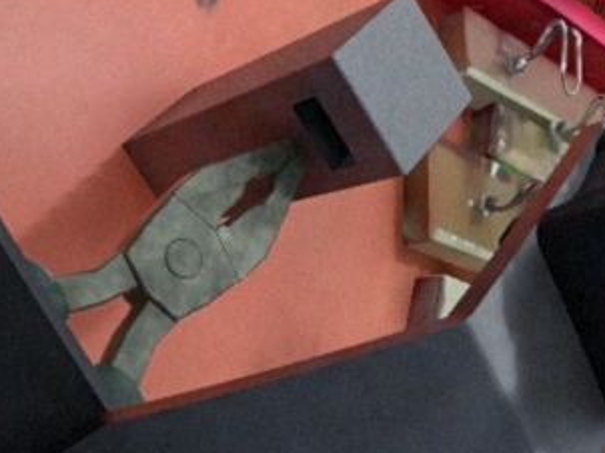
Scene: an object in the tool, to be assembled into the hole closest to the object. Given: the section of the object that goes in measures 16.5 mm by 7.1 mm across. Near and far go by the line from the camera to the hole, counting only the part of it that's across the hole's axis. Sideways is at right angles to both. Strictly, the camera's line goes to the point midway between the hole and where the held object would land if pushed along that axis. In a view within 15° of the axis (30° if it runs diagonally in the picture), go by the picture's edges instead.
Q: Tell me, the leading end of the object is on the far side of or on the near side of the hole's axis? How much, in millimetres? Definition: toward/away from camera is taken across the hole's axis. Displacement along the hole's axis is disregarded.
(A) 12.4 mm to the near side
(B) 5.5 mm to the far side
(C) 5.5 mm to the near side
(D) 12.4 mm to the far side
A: D

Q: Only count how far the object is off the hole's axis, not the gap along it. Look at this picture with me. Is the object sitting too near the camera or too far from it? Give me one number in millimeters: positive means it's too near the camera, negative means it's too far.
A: -12.4 mm

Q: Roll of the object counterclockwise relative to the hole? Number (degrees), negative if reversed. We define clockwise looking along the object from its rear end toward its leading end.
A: +7.6

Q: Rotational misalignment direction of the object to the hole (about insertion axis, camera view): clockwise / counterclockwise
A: counterclockwise
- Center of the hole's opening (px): x=324, y=134
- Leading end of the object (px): x=293, y=154
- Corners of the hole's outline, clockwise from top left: x=290, y=105, x=315, y=95, x=358, y=164, x=331, y=172
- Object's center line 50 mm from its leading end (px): x=153, y=279
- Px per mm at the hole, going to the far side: 2.8
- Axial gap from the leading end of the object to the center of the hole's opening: 0.7 mm
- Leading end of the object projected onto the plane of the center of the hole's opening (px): x=295, y=152
